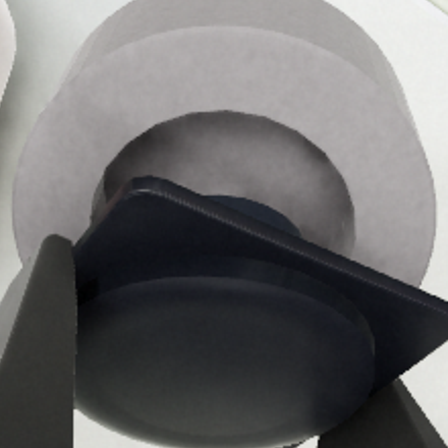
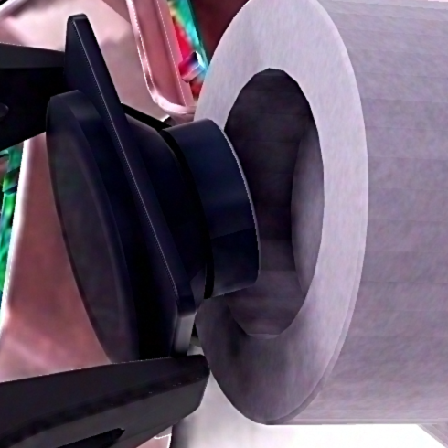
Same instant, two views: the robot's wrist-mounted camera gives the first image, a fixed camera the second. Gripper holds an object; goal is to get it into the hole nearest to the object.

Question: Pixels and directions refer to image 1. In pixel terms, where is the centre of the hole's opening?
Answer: (222,233)
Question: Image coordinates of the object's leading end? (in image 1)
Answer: (218,251)
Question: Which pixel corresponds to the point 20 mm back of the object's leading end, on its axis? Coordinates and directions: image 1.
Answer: (211,356)
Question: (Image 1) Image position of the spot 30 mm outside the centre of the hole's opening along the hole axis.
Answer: (211,343)
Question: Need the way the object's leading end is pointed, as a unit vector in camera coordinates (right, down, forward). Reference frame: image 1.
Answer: [0.11, -0.62, 0.77]
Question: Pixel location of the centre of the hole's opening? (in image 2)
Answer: (264,203)
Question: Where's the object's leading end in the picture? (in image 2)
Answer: (231,201)
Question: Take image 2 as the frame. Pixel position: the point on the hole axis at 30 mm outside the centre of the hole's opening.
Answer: (89,197)
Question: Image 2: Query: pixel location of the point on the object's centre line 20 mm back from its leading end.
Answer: (112,233)
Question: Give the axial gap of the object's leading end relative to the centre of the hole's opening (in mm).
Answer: 6 mm
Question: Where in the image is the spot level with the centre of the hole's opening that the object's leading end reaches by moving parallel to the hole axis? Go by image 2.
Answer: (264,202)
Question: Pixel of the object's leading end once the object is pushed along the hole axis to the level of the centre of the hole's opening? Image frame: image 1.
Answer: (220,233)
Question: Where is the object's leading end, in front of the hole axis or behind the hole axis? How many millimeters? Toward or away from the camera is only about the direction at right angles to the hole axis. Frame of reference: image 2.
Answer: 0 mm
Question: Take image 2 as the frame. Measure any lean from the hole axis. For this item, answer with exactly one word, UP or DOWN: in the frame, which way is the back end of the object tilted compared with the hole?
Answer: DOWN
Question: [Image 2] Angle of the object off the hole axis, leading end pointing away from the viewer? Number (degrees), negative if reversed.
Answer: -9
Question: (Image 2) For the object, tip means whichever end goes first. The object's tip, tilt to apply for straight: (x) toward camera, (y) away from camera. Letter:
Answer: y
